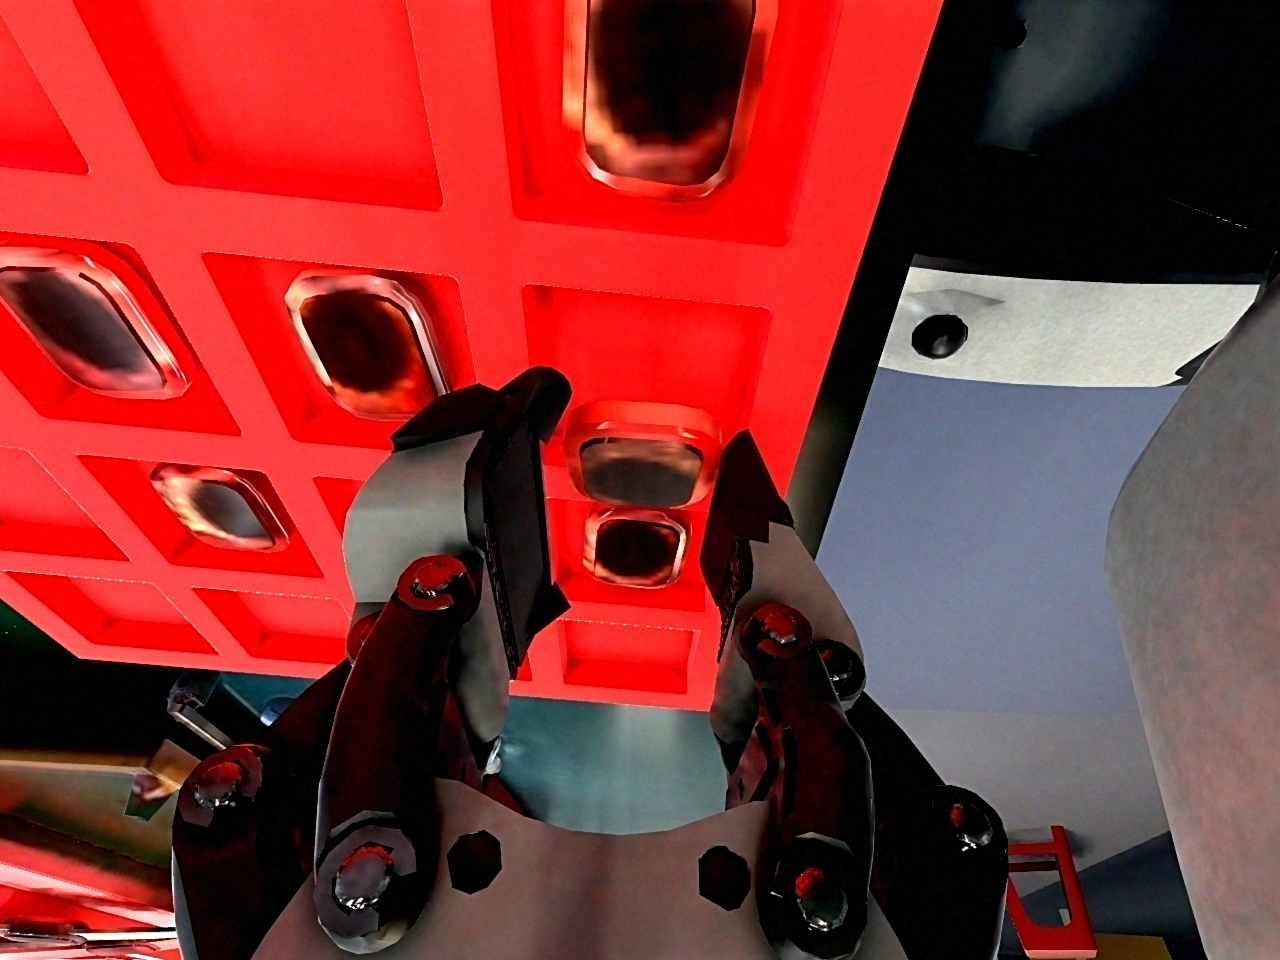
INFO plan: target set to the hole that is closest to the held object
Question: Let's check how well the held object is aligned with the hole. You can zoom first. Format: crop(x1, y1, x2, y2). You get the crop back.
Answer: crop(370, 170, 850, 650)
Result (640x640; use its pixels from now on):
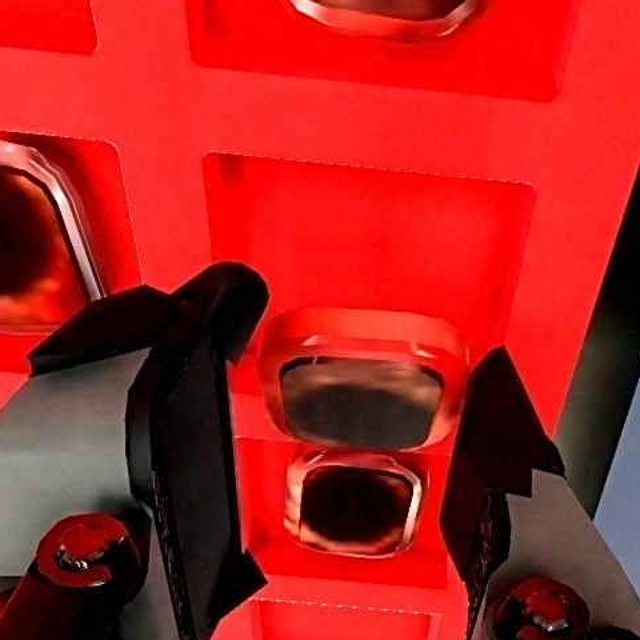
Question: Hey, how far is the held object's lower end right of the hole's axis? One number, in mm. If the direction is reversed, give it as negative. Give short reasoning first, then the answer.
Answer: Leading end at (363,360), hole at (362,302)
Gap along the axis ≈ 11.5 mm
Pushed straight in, it lands at (366,316)
Its miss has a component of 4.4 px right
Scale that way ≈ 5.67 px/mm
Offset = 4.4 / 5.67 = 0.8 mm
=> +0.8
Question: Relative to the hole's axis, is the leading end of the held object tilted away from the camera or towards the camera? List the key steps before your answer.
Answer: If it were straight, the held object would be seen about 42° from end-on
It's seen about 62° from end-on
Its rear end leans 62 - 42 = 20° away from the camera, so its leading end points towards the camera
=> towards
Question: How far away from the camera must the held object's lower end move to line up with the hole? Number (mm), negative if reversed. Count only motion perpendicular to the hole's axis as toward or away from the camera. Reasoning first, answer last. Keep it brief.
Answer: Leading end at (363,360), hole at (362,302)
Gap along the axis ≈ 11.5 mm
Pushed straight in, it lands at (366,316)
Its miss has a component of 13.9 px away from the camera
Scale that way ≈ 4.46 px/mm
Offset = 13.9 / 4.46 = 3.1 mm
=> -3.1
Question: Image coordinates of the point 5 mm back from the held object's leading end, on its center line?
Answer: (361,387)
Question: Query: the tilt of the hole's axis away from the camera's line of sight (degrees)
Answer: 38
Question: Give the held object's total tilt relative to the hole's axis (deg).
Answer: 19
